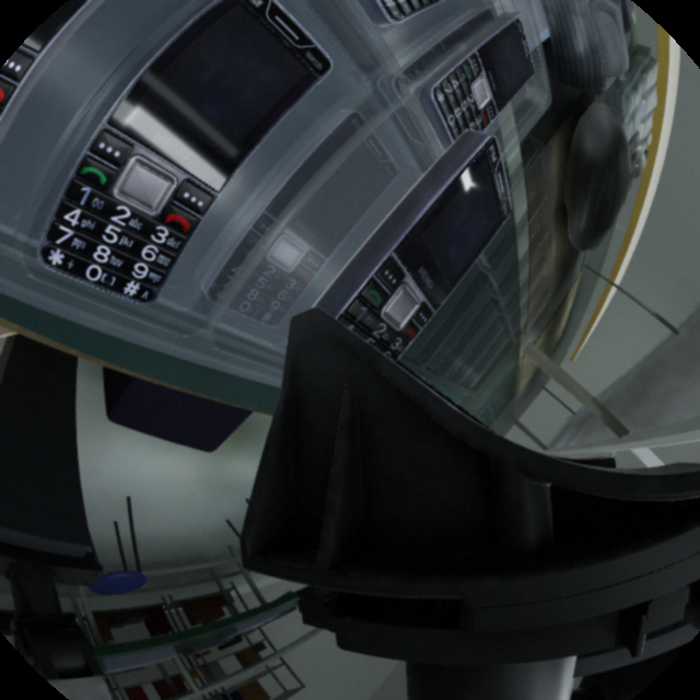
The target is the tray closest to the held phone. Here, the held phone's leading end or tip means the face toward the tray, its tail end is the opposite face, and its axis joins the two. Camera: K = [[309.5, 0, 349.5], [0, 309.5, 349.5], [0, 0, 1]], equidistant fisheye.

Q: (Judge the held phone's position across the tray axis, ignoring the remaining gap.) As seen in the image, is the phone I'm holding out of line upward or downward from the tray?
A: upward
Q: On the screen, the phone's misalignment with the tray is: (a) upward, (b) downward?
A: (a) upward
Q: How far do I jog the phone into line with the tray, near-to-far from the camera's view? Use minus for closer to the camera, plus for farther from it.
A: +4.7 mm
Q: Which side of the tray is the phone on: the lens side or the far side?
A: the lens side
